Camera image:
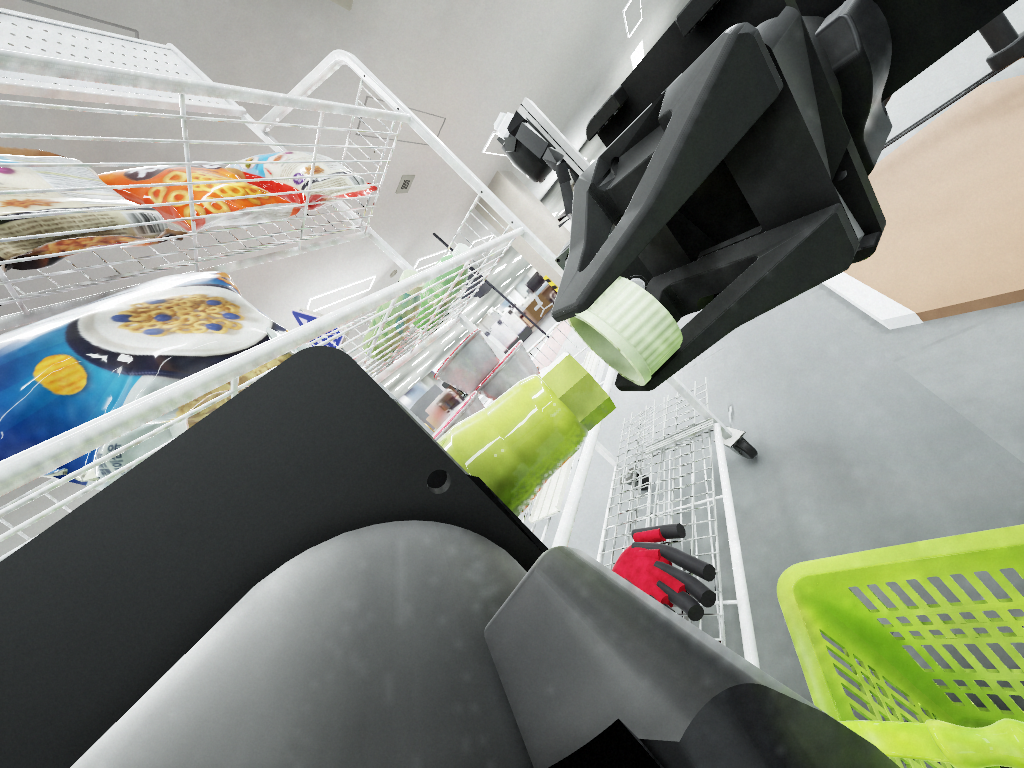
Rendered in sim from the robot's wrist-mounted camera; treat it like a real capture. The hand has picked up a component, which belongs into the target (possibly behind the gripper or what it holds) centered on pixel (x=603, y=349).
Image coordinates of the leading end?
[589, 378]
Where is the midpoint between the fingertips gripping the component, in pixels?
[401, 530]
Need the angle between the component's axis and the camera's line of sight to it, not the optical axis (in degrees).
85°
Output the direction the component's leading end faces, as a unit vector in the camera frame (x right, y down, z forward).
[0.74, -0.67, -0.10]
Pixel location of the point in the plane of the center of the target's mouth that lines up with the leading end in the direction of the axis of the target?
[606, 362]
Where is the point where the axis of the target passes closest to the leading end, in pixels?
[584, 368]
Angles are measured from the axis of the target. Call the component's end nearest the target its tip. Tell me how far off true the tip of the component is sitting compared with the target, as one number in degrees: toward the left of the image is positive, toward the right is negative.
-4°
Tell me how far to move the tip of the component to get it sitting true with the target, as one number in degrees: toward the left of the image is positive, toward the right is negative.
4°
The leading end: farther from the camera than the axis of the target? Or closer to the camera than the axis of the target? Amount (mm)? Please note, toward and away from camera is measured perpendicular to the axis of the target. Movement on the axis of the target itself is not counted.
Farther, 14.9 mm
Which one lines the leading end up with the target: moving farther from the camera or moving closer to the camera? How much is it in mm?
Closer, 14.9 mm
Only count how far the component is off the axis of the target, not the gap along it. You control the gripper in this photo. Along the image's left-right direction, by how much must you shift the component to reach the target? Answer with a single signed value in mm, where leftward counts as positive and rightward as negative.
+3.5 mm
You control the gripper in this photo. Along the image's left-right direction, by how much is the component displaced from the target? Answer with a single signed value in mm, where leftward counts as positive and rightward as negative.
-3.5 mm
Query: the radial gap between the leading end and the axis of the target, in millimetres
15.3 mm
